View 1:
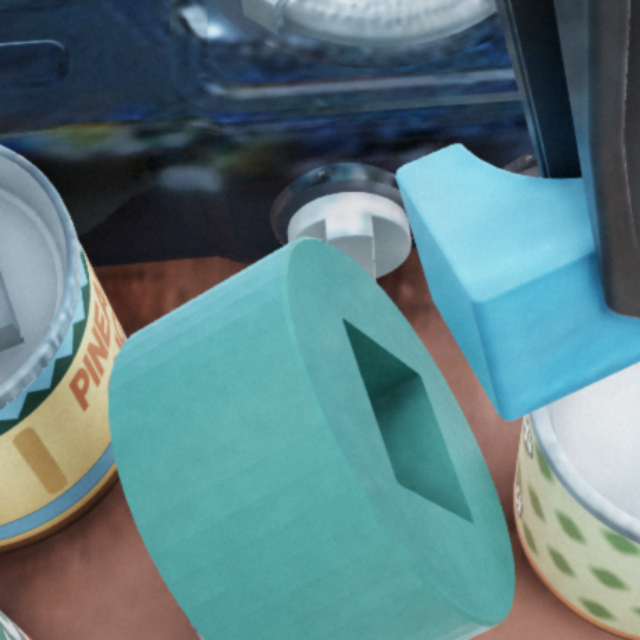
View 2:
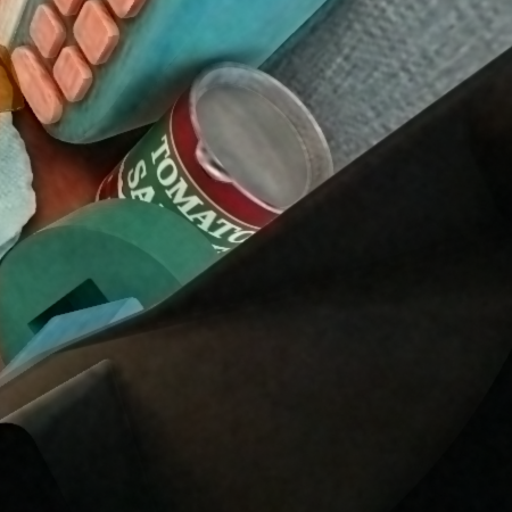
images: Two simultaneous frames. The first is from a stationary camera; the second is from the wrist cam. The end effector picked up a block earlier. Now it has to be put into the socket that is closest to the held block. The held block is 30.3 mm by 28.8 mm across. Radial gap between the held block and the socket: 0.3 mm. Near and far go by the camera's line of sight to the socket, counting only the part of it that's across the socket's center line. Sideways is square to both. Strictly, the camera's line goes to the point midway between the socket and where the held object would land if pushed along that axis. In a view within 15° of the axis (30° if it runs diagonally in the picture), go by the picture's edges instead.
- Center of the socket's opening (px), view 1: (410, 423)
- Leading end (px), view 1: (448, 299)
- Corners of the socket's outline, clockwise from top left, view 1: (341, 316), (420, 374), (475, 525), (397, 483)
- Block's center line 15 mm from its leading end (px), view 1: (539, 258)
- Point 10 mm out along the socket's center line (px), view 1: (461, 396)
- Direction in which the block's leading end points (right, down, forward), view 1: [-0.90, 0.41, -0.15]
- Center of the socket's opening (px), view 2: (89, 344)
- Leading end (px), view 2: (128, 355)
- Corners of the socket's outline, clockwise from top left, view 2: (26, 324), (89, 277), (159, 366), (88, 403)
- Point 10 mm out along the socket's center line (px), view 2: (73, 361)
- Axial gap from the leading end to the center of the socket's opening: 20 mm
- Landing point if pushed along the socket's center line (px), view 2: (155, 317)
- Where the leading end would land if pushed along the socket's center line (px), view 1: (335, 361)

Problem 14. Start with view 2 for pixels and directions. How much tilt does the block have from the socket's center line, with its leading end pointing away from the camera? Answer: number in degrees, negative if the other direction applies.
-20

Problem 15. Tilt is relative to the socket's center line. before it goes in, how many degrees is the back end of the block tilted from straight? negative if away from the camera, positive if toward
-20°

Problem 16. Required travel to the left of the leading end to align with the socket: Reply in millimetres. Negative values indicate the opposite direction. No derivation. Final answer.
10

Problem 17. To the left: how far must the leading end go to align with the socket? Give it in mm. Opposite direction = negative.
10

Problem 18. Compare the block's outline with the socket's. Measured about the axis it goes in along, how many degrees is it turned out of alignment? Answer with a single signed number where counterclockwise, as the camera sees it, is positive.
-10 degrees

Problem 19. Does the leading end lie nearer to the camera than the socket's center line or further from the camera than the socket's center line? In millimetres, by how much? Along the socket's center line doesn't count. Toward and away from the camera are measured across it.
22 mm nearer

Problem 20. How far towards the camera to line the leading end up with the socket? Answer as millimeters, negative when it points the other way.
-22

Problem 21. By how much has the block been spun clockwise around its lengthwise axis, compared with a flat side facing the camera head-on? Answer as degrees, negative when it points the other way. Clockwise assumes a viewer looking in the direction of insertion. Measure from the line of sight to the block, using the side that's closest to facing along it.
29

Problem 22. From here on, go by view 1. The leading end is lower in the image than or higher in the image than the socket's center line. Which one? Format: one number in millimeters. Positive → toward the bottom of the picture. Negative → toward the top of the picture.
-14

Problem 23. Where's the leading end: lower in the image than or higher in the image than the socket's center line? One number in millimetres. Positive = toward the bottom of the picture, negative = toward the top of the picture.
-14
